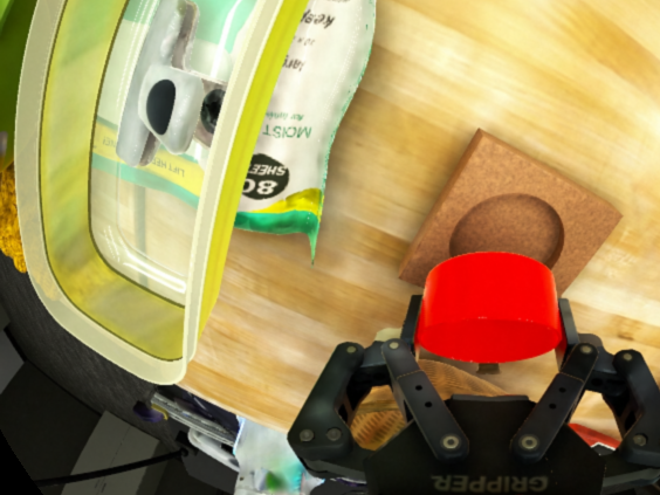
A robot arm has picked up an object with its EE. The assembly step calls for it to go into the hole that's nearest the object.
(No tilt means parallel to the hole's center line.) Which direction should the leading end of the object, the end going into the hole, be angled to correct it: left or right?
left

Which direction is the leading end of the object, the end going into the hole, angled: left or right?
right

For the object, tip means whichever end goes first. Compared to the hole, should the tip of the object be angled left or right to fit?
Left.

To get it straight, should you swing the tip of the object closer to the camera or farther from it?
farther

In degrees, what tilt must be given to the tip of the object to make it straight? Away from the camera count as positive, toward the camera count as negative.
+20.5°

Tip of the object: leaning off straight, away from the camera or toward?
Toward

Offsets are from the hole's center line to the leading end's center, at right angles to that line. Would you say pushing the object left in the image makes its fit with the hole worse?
Yes
